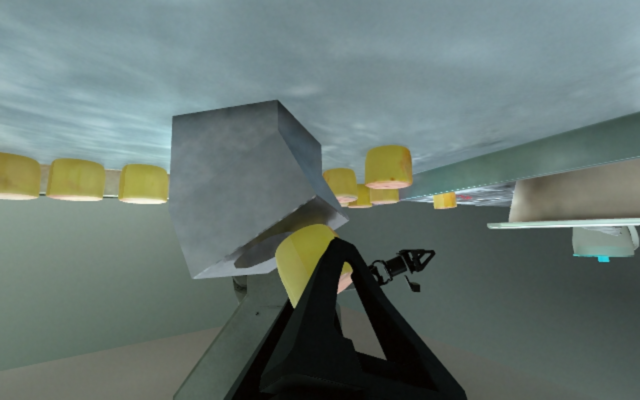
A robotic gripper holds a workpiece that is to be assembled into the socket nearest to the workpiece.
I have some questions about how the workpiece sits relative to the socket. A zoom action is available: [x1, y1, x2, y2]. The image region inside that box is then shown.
[210, 140, 410, 340]
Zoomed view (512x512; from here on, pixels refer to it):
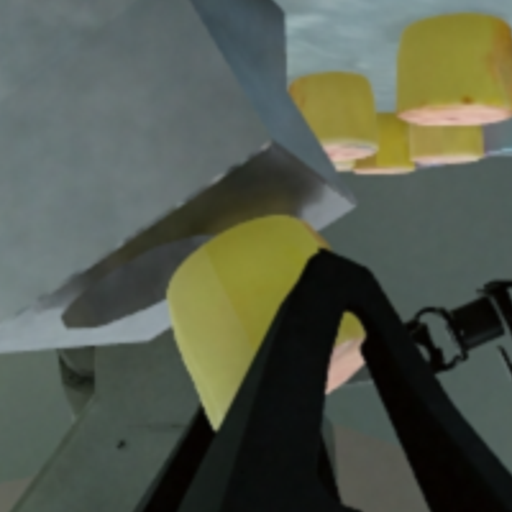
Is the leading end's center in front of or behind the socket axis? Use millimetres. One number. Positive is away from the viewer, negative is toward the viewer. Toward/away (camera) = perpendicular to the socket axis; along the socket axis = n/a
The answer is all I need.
-1
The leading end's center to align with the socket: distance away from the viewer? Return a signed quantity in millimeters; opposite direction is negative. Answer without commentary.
+1
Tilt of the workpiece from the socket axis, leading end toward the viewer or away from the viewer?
away
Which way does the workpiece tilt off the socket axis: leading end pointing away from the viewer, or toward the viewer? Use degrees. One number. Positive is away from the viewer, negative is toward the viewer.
+7.8
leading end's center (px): (235, 256)
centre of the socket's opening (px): (146, 283)
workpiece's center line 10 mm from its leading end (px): (255, 294)
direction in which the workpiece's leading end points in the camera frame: [-0.45, -0.76, 0.48]
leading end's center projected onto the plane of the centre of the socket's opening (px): (227, 240)
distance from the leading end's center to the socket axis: 20 mm
